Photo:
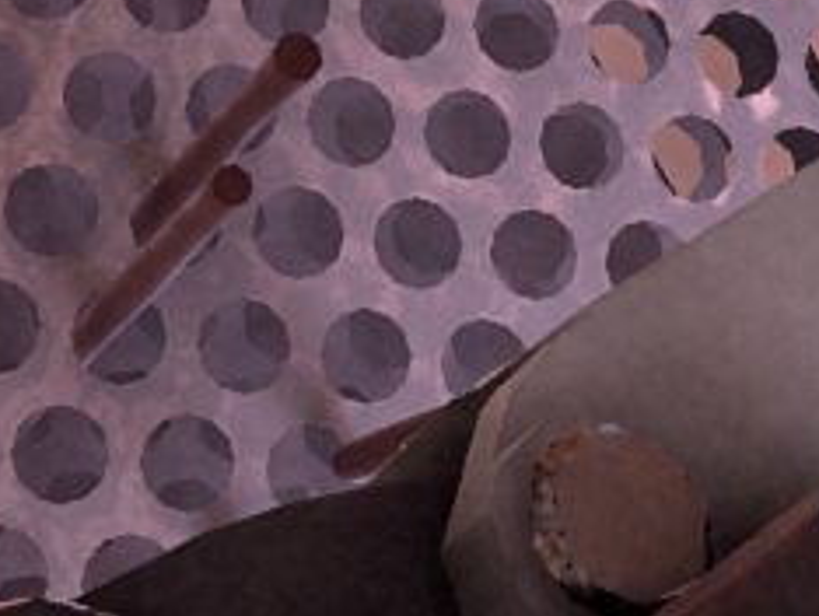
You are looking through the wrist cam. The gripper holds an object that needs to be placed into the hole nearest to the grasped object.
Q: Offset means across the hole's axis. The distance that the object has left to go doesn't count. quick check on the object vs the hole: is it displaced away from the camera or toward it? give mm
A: away from the camera, 3.0 mm

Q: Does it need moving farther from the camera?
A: No.
